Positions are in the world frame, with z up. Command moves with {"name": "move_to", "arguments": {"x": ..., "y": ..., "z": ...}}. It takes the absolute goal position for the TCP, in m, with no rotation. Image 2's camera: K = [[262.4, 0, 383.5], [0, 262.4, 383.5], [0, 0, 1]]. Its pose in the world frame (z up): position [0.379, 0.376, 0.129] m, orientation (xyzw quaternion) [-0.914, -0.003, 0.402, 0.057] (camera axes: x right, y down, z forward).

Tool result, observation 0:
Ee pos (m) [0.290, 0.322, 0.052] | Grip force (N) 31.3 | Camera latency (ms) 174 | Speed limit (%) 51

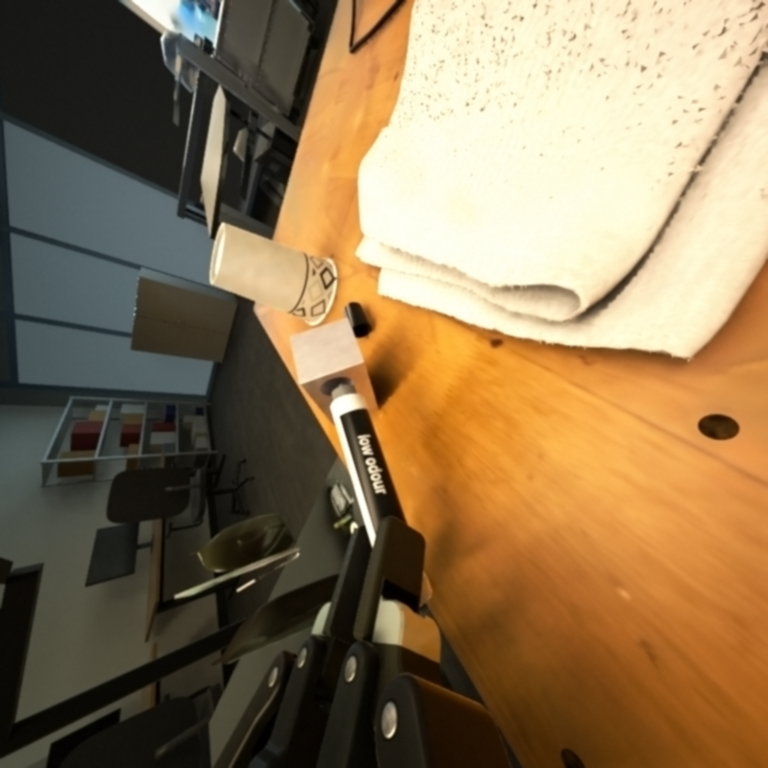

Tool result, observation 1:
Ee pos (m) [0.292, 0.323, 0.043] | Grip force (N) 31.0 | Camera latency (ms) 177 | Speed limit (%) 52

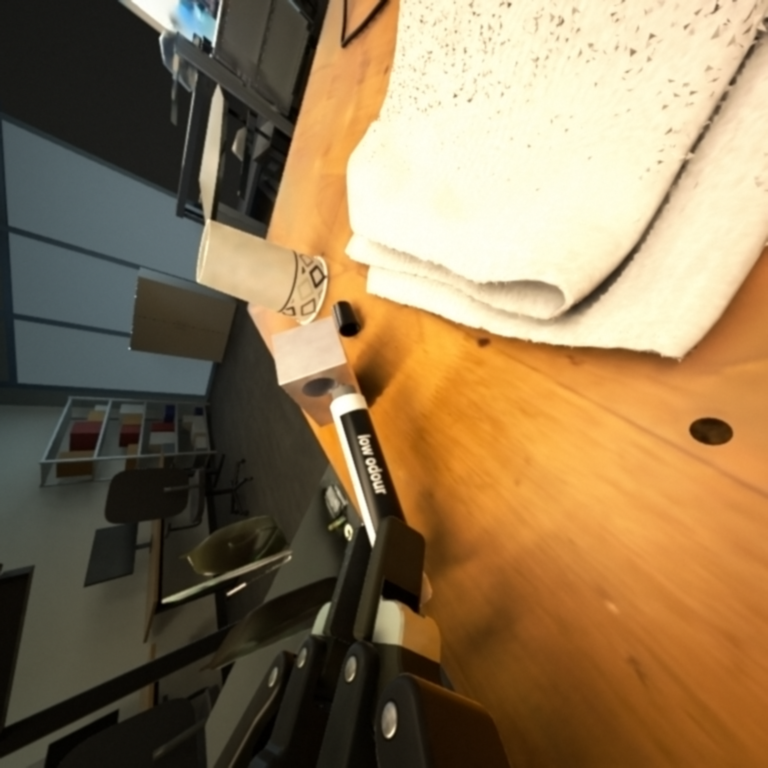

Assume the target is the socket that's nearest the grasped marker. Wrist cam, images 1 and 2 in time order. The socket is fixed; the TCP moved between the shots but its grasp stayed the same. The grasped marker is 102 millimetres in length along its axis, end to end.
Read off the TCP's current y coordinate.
0.323
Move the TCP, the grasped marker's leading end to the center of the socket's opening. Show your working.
Now at [0.292, 0.323, 0.043]
Move by [-0.009, -0.003, 0.008]
x: 0.292 - 0.009 = 0.283
y: 0.323 - 0.003 = 0.320
z: 0.043 + 0.008 = 0.051
Answer: {"name": "move_to", "arguments": {"x": 0.283, "y": 0.320, "z": 0.051}}
